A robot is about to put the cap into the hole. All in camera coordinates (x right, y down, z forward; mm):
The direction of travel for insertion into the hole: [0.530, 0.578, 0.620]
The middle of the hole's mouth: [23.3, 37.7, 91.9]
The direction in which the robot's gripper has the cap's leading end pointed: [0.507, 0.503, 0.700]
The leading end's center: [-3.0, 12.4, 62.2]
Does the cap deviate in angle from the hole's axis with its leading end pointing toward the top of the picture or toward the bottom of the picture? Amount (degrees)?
6 degrees up
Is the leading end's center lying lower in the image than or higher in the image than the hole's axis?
Lower
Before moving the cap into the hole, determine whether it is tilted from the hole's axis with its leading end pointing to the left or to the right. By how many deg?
1 degree left
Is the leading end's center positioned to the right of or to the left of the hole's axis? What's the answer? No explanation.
Left
